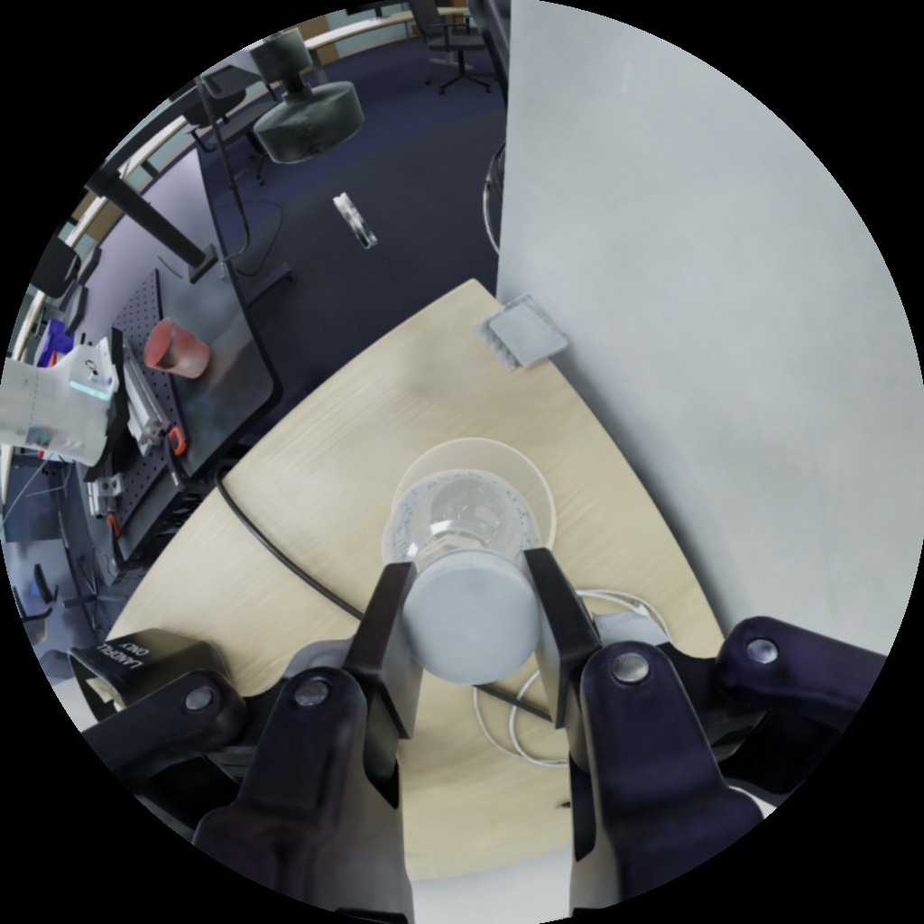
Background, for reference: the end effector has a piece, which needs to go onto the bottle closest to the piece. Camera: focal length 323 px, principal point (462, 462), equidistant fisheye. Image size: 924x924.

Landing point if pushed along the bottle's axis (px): (472, 589)
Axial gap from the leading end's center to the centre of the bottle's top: 13.6 mm
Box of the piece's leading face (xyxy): [408, 546, 534, 661]
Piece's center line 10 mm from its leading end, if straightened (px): (470, 626)
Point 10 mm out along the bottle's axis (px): (450, 593)
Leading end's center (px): (471, 607)
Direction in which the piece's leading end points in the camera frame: [0.04, 0.08, 1.00]
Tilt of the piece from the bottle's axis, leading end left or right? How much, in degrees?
0 degrees
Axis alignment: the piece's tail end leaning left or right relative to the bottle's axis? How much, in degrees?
0 degrees
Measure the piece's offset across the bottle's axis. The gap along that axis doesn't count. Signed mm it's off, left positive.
-5.4 mm
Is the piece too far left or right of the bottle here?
right
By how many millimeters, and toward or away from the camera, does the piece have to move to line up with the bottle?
1.6 mm toward the camera.
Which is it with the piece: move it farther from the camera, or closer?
Move it closer to the camera, 1.6 mm.
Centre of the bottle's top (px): (453, 581)
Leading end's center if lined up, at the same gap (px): (448, 598)
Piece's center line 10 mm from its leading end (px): (471, 625)
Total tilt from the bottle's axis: 1 degree
